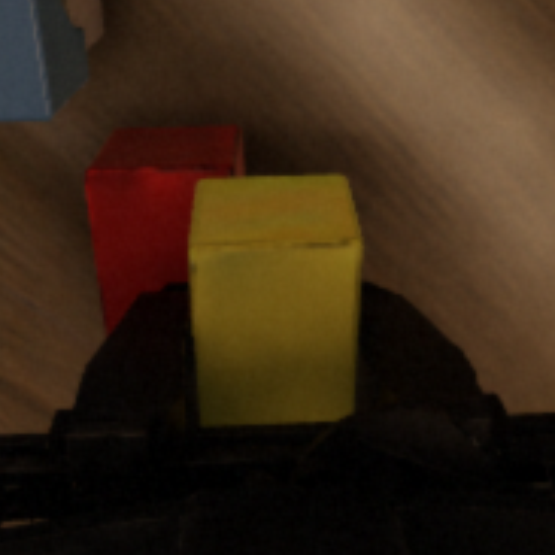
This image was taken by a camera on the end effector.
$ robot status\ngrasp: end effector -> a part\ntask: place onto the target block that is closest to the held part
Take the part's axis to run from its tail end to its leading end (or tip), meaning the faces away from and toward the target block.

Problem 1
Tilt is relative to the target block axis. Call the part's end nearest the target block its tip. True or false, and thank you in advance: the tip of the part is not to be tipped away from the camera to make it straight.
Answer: False

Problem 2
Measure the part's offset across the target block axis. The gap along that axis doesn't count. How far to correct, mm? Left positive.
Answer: 21.3 mm

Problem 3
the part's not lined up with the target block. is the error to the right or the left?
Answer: to the right

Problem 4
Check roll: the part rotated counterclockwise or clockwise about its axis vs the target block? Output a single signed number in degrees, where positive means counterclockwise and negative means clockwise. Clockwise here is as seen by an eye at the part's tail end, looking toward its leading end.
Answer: -1

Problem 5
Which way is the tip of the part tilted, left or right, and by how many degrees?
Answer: Left, 4 degrees

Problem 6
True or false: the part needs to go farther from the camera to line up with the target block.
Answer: True

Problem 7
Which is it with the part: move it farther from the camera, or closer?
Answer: Move it farther from the camera, 5.3 mm.

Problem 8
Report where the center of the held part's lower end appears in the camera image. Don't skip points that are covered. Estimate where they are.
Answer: (271, 308)

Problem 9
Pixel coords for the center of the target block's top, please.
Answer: (170, 303)

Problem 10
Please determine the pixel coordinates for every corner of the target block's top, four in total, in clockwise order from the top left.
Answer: (79, 167), (235, 164), (248, 420), (115, 423)

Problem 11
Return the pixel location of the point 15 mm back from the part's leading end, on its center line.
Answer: (274, 348)

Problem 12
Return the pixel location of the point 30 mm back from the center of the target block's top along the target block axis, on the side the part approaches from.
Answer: (150, 377)

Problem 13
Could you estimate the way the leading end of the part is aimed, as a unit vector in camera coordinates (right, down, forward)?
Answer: [-0.07, -0.53, 0.84]

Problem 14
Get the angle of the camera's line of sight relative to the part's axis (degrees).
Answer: 31

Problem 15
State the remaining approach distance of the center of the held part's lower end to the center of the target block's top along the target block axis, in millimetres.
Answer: 4.9 mm

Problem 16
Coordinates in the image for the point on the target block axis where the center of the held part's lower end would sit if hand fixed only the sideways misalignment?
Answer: (167, 314)

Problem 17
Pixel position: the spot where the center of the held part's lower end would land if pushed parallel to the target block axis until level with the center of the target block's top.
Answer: (272, 298)

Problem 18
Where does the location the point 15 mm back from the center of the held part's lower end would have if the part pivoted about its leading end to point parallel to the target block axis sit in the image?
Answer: (269, 343)
